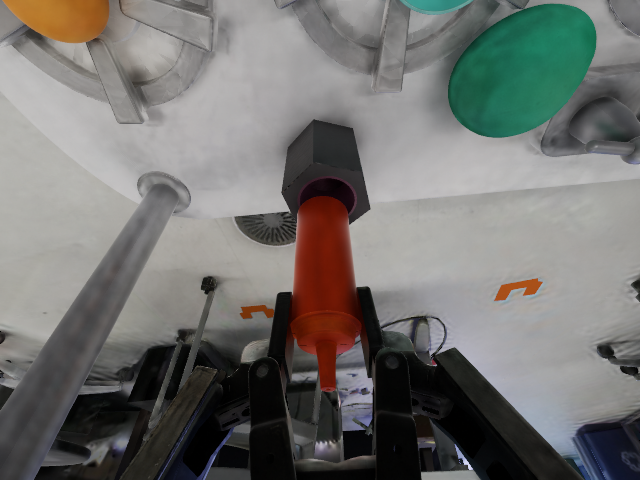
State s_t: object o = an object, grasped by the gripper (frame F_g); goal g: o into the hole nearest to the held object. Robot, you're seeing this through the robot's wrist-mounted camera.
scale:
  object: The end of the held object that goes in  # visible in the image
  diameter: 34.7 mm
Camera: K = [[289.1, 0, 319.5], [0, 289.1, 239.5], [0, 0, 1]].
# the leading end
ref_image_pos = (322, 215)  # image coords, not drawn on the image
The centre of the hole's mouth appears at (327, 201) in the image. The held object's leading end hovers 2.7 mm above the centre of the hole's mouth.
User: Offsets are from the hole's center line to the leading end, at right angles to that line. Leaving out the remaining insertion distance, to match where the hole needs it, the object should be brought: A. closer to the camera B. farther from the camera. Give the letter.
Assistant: A
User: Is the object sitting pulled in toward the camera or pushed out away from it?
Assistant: Pushed out away from the camera, 9.8 mm.
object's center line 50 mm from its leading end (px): (324, 273)
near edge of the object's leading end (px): (321, 195)
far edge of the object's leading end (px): (323, 233)
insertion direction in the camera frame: [-0.01, -0.71, 0.71]
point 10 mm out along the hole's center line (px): (327, 211)
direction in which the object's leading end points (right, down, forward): [-0.01, -0.71, 0.70]
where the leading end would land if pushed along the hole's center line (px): (322, 213)
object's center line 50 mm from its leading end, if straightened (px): (324, 272)
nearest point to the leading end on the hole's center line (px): (327, 204)
